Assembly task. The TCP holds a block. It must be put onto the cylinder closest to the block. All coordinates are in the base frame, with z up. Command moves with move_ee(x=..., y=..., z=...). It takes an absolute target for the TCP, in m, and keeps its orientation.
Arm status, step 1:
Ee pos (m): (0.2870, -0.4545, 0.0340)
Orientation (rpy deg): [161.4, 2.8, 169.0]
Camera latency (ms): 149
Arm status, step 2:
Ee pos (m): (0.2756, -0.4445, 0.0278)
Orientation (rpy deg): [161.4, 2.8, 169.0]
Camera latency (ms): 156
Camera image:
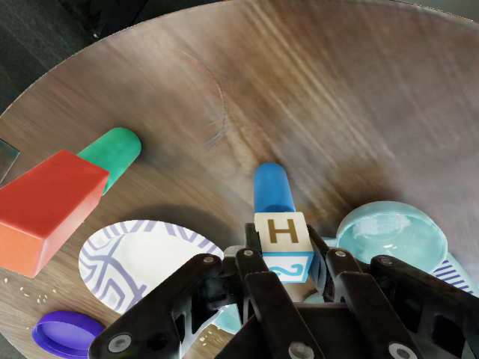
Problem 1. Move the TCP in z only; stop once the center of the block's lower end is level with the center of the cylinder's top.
move_ee(x=0.2756, y=-0.4445, z=0.0216)
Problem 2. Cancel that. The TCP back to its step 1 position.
move_ee(x=0.2870, y=-0.4545, z=0.0340)
